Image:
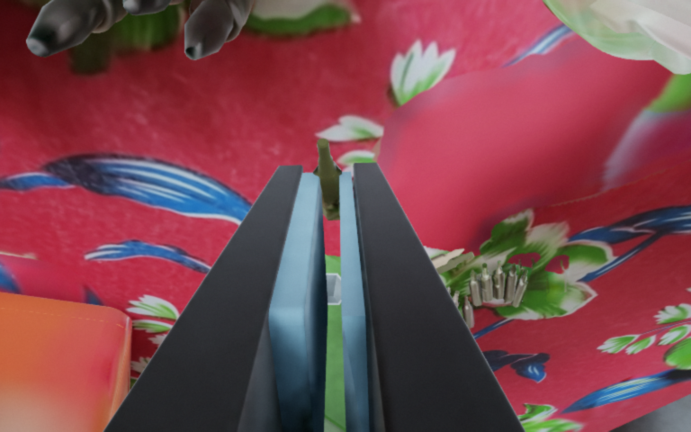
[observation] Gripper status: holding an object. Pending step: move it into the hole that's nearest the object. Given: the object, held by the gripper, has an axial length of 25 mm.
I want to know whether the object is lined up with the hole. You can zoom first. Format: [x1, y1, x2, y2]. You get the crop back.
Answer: [200, 100, 470, 370]
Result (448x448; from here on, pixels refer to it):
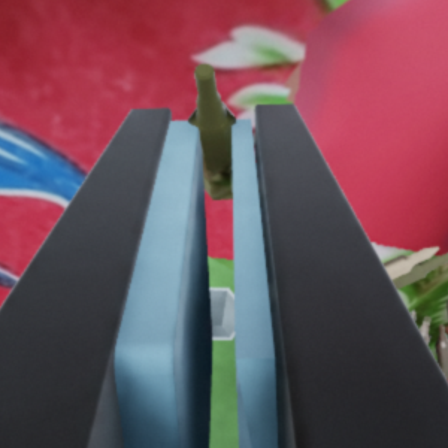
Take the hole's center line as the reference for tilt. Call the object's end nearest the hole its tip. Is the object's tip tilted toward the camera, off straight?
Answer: No.
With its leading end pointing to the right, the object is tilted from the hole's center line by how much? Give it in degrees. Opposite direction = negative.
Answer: 6
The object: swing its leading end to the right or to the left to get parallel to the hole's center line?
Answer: left
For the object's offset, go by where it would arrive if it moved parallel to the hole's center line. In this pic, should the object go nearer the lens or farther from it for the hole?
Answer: Nearer
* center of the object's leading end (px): (222, 187)
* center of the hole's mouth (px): (211, 313)
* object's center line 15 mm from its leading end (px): (212, 126)
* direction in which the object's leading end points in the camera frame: [0.04, 0.40, 0.91]
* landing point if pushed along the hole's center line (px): (211, 296)
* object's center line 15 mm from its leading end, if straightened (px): (231, 106)
